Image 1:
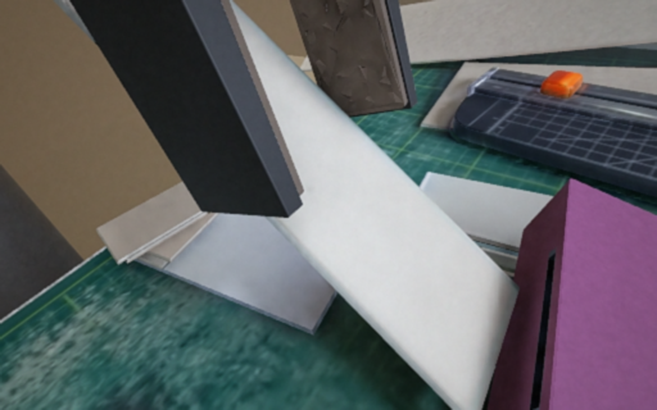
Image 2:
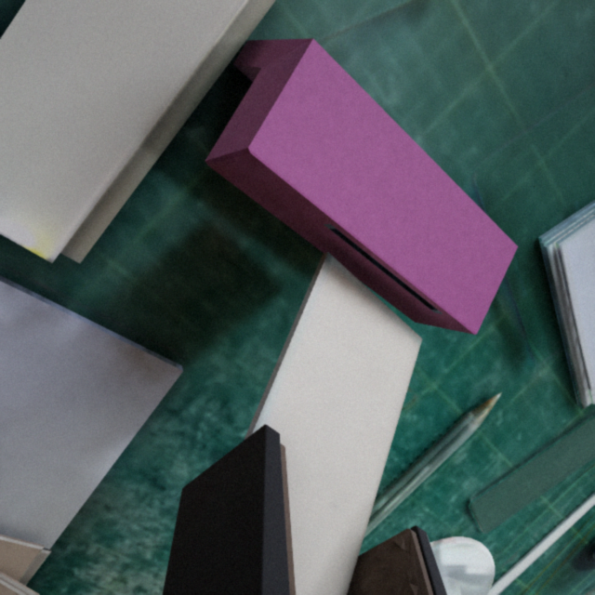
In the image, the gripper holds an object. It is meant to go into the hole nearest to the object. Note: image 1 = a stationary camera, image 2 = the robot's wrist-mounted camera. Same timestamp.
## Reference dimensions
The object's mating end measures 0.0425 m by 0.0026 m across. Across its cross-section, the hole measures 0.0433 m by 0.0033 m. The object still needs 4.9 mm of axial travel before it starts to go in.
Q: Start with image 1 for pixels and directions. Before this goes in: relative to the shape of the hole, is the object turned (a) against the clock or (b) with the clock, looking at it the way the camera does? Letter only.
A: a
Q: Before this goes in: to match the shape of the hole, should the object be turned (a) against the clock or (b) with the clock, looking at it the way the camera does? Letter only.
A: b
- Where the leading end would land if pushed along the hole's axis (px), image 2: [382, 282]
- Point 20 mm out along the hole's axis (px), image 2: [354, 335]
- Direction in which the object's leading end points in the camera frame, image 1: [0.70, 0.71, -0.01]
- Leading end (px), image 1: [499, 348]
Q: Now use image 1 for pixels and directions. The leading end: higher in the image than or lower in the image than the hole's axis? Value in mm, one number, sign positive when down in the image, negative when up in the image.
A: 10.9
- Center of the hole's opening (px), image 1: [544, 319]
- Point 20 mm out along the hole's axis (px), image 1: [463, 277]
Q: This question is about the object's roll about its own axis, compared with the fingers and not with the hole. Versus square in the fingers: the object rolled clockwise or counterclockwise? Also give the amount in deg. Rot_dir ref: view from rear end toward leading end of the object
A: 1 degree counterclockwise
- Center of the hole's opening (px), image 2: [387, 272]
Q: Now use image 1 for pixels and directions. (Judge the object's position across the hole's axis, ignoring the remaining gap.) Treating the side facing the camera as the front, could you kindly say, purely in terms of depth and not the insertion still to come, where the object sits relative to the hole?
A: Behind it
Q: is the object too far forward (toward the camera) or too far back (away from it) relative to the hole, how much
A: too far back, 2.9 mm
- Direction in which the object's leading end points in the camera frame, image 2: [0.35, -0.79, 0.50]
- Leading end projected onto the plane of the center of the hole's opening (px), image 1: [519, 358]
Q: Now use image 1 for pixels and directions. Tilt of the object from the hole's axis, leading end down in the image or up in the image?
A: Down
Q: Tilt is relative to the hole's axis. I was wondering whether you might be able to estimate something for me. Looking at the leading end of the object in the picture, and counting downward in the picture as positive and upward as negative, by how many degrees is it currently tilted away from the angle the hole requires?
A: +17°
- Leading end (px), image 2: [375, 296]
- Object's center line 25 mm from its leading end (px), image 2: [349, 369]
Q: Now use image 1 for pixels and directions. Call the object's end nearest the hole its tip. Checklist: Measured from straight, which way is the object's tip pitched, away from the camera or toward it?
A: The tip is pitched 12° away from the camera.
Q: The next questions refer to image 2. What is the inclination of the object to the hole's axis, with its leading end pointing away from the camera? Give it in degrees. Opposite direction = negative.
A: 20
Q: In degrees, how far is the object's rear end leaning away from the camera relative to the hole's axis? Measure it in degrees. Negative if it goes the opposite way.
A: -20
